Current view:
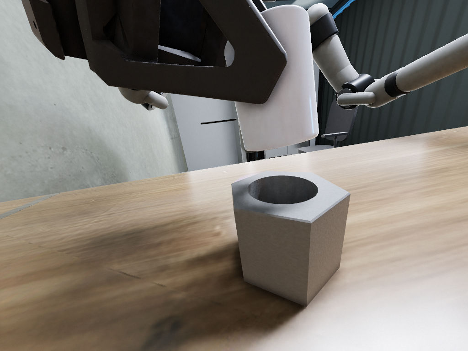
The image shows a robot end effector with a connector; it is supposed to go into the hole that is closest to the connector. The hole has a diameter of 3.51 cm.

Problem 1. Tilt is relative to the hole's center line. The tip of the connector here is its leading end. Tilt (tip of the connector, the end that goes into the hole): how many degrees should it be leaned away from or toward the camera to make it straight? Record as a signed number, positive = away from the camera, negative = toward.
2°
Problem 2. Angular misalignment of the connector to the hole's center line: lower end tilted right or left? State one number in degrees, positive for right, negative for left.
7
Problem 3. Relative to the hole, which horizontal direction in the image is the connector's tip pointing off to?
Right
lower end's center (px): (279, 143)
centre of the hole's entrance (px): (280, 186)
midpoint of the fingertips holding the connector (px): (291, 89)
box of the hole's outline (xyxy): [247, 175, 318, 204]
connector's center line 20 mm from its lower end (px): (272, 98)
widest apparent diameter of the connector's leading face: 75 px
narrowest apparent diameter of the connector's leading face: 8 px
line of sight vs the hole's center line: 65°
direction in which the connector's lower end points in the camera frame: [0.23, 0.94, 0.25]
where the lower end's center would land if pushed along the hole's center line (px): (280, 187)
